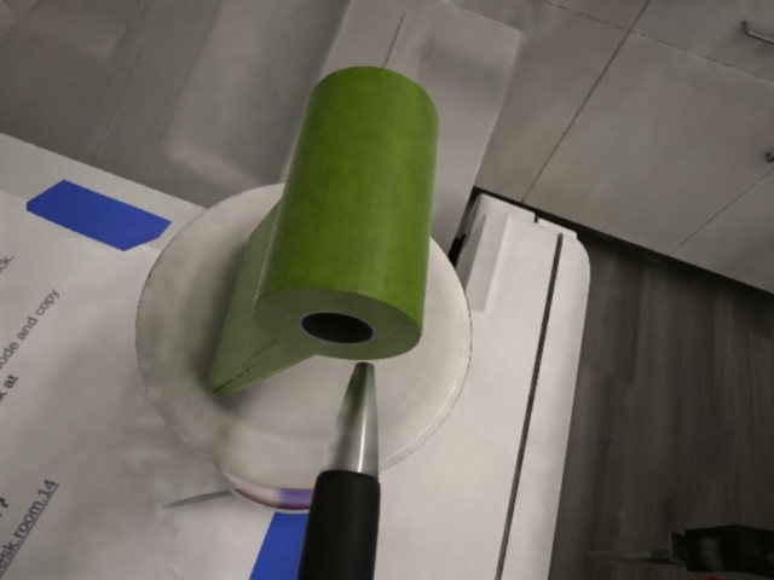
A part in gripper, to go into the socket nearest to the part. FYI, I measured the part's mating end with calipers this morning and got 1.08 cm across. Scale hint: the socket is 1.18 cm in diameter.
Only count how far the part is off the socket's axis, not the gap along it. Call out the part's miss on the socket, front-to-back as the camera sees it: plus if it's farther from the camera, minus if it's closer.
+7.7 mm
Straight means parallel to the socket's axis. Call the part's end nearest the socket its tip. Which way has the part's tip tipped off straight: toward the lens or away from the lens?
Away from the lens, by 4°.
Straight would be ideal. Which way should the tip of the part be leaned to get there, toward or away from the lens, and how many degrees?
Toward the lens, 4°
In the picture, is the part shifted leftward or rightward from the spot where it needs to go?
It's shifted rightward.
